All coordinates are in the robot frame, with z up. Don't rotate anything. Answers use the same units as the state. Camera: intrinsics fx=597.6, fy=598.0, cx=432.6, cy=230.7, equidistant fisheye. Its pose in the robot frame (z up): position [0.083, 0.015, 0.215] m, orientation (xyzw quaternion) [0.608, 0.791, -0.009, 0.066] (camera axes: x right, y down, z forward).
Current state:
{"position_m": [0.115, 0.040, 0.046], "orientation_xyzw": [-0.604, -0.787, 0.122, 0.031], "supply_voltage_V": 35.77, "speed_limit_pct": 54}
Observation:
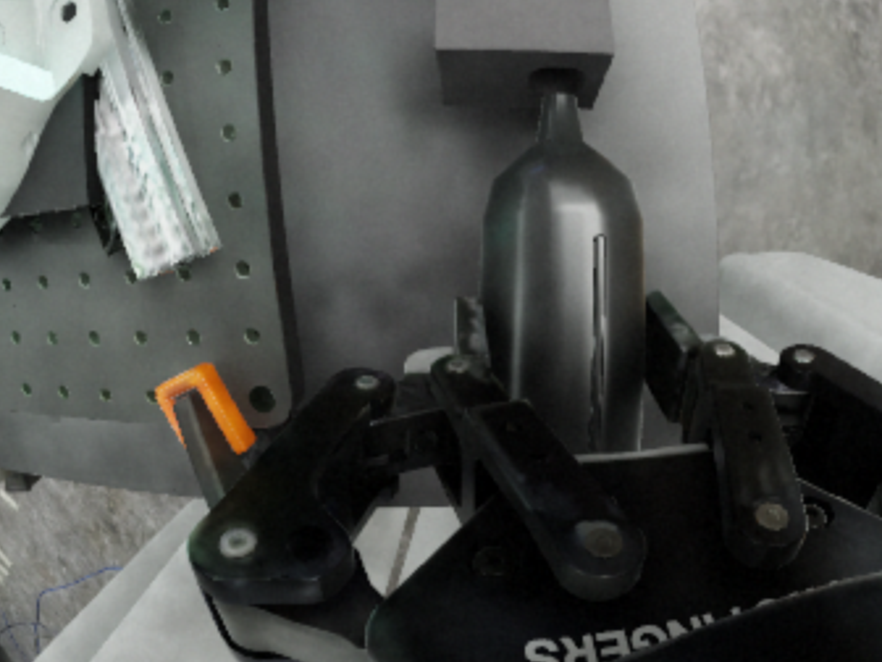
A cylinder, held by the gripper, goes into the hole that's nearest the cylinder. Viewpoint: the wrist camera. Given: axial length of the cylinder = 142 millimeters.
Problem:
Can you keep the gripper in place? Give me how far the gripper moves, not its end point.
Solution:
[0.000, 0.000, 0.000]

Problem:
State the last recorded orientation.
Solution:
[-0.604, -0.787, 0.122, 0.031]
